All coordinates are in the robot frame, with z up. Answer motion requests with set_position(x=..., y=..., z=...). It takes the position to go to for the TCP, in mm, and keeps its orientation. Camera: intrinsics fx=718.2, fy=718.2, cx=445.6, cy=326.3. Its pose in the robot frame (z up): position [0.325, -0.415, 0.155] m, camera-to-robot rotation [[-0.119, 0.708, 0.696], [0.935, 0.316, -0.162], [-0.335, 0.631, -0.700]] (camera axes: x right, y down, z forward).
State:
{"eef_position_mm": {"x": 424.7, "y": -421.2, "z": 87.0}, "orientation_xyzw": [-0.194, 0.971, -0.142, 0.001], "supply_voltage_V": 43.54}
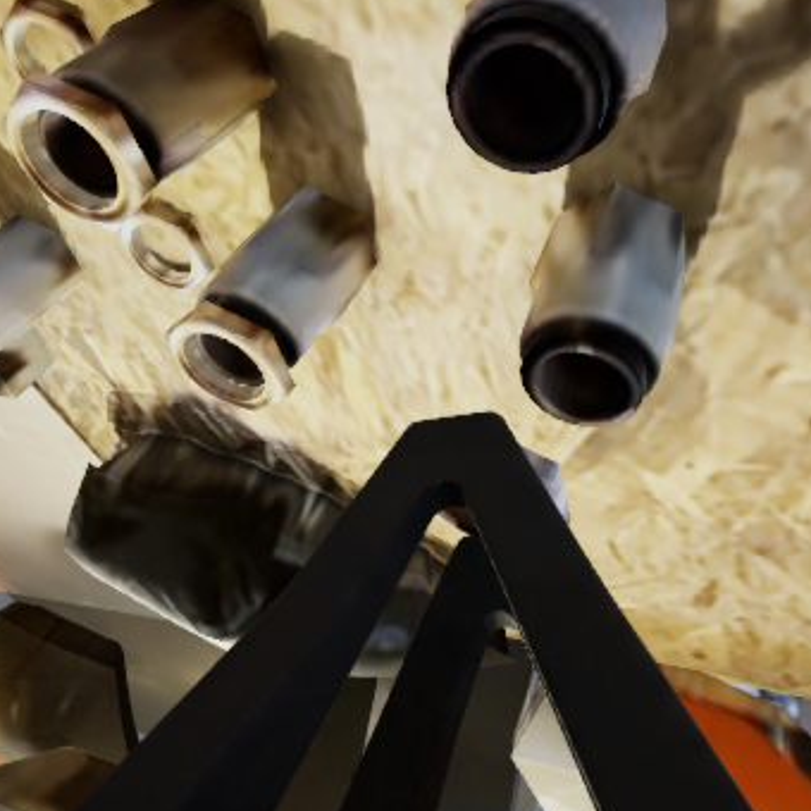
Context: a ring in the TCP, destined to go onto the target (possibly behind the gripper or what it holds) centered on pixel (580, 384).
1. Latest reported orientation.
[-0.194, 0.971, -0.142, 0.001]
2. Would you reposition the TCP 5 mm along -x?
set_position(x=419.7, y=-421.2, z=87.0)
